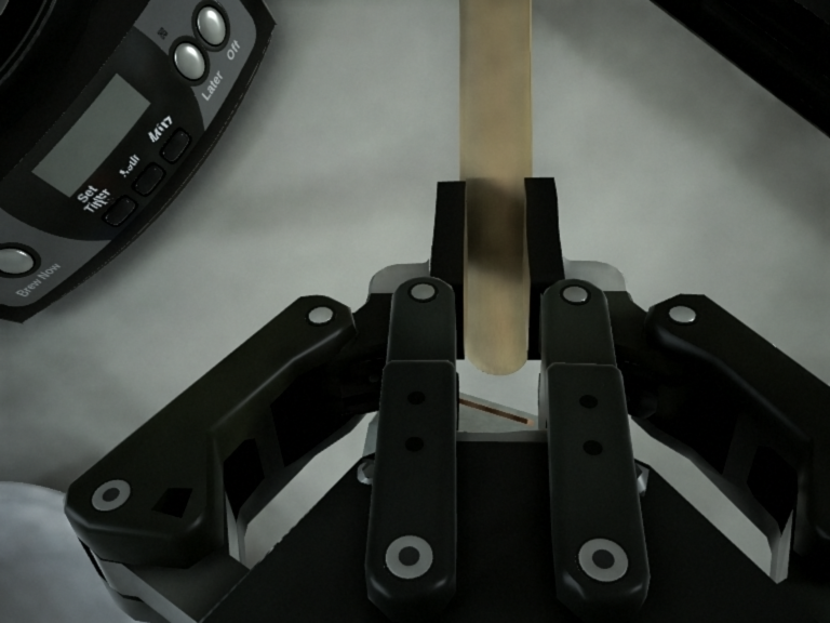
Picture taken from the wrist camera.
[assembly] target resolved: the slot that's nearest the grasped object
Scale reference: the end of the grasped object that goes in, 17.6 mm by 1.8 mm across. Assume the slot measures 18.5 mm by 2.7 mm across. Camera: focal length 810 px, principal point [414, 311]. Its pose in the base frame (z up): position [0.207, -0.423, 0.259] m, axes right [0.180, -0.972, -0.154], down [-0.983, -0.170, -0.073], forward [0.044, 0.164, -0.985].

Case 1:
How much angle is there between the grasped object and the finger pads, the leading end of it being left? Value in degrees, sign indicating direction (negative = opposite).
0
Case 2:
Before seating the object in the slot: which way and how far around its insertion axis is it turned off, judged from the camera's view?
clockwise 3°
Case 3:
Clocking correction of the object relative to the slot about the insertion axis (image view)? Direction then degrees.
CCW 3 deg
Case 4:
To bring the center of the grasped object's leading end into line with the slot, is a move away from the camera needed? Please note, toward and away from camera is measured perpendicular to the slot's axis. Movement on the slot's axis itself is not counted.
No
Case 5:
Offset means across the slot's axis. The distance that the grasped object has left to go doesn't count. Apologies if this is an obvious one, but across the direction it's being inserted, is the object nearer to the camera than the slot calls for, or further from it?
further
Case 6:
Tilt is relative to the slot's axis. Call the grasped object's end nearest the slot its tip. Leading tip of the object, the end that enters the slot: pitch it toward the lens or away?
Toward the lens
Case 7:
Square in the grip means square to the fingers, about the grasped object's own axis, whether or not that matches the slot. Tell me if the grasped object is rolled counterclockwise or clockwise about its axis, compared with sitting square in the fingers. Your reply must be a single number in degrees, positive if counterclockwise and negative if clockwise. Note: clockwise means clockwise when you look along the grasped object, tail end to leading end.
-14
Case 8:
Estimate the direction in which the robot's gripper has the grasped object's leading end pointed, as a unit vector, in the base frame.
[-0.86, -0.12, -0.50]
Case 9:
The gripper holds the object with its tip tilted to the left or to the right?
The tip is tilted to the right.
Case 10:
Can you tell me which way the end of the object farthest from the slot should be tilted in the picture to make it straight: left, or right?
Right
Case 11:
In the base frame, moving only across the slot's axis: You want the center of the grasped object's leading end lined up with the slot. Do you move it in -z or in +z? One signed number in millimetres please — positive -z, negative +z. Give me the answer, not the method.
-9.9
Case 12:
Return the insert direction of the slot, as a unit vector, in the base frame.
[-0.91, 0.10, -0.41]
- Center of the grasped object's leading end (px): [496, 374]
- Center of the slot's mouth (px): [491, 410]
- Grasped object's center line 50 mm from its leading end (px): [495, 188]
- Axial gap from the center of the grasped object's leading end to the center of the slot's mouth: 4.8 mm
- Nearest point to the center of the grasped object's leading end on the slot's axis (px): [496, 394]
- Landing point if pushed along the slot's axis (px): [491, 390]
